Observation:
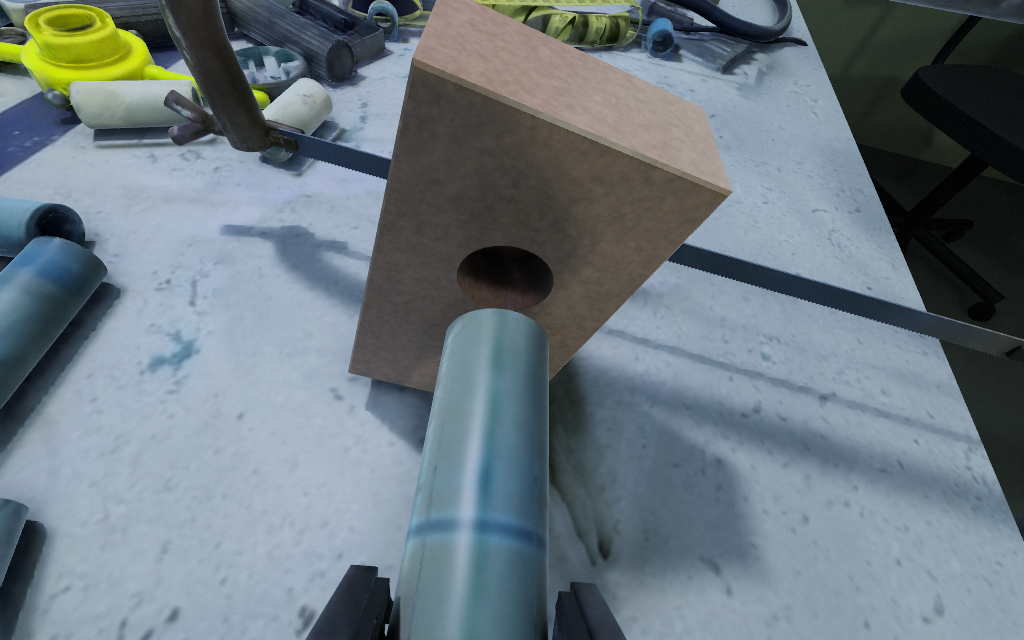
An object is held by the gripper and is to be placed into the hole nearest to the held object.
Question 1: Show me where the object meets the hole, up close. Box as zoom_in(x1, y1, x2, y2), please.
zoom_in(230, 70, 800, 640)
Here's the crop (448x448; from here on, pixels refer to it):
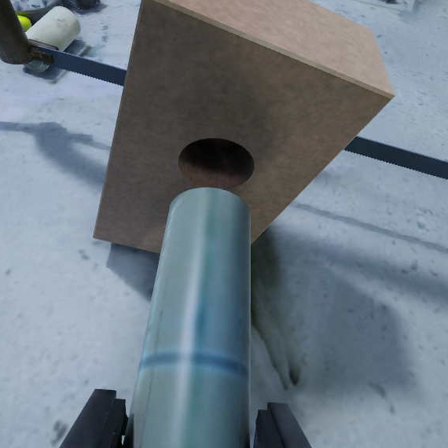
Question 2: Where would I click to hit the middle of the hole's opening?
(216, 165)
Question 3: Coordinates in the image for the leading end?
(210, 213)
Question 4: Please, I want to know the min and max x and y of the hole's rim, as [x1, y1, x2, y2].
[178, 138, 254, 189]
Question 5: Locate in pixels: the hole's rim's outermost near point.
(218, 138)
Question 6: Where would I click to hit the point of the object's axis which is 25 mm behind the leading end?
(202, 291)
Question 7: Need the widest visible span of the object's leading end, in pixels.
81
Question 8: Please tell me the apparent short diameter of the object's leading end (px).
51
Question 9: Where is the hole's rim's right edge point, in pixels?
(254, 169)
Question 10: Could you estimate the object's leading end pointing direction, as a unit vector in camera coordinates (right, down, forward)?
[0.06, -0.75, 0.66]
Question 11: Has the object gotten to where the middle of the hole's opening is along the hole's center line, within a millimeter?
No
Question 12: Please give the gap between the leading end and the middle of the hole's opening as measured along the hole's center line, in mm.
19
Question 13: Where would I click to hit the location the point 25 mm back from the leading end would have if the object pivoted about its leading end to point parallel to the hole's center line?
(201, 294)
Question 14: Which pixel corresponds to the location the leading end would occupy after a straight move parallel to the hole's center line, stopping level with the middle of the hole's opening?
(214, 165)
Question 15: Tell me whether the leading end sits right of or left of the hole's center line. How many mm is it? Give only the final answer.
0 mm
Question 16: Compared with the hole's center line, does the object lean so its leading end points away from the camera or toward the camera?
Away
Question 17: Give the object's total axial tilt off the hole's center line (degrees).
5
